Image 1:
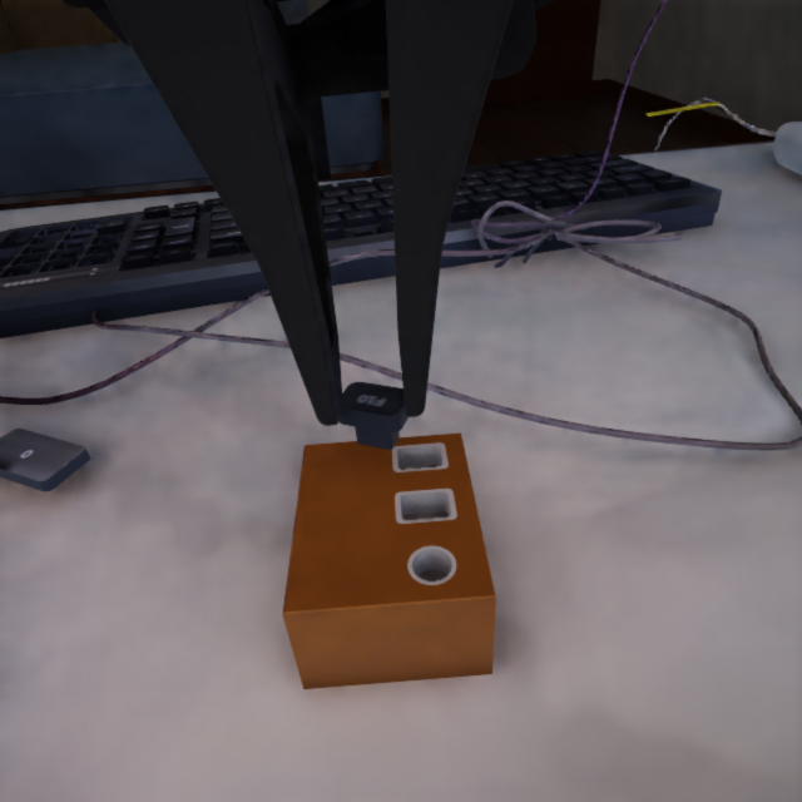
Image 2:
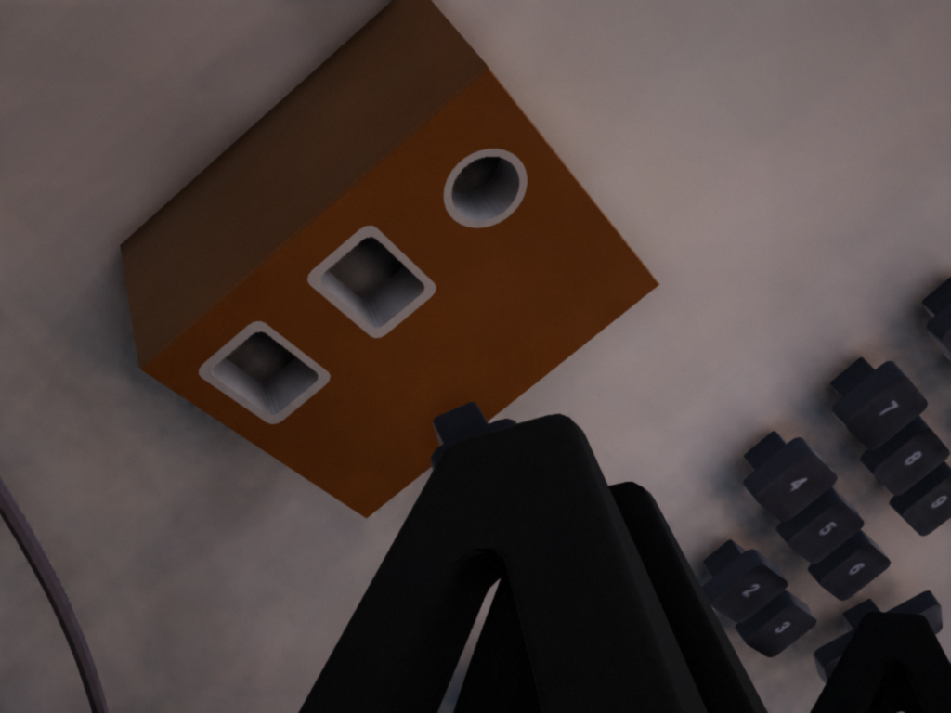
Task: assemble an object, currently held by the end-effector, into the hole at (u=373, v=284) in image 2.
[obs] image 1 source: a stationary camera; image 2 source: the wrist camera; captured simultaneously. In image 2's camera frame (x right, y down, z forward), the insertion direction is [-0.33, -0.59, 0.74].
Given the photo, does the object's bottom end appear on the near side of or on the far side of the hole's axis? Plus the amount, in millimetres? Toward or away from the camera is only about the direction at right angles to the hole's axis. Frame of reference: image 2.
far side, 9.6 mm
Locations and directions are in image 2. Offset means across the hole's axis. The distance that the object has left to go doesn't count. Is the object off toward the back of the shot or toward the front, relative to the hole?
Toward the back
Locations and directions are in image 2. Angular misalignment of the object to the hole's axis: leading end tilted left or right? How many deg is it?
left, 2°
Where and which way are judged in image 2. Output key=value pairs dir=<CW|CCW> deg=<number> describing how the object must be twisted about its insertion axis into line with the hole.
dir=CCW deg=24
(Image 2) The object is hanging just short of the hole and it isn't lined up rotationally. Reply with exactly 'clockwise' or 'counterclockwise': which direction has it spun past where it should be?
clockwise
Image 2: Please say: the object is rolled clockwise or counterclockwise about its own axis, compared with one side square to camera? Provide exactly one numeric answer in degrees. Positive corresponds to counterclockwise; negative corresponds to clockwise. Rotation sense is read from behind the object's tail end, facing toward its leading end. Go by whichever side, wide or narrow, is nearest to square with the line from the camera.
-8
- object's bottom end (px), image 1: (378, 439)
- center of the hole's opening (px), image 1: (425, 505)
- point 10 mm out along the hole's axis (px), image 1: (423, 474)
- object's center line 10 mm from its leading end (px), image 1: (373, 403)
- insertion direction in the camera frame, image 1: [0.06, 0.82, 0.58]
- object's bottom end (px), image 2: (461, 434)
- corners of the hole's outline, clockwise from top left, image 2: (316, 279), (370, 233), (428, 288), (376, 331)
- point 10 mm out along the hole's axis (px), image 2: (395, 330)
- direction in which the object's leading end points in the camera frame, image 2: [-0.36, -0.59, 0.73]
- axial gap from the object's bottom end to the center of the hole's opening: 20.4 mm
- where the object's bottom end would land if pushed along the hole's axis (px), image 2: (411, 332)
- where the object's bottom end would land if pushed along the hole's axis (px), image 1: (385, 504)
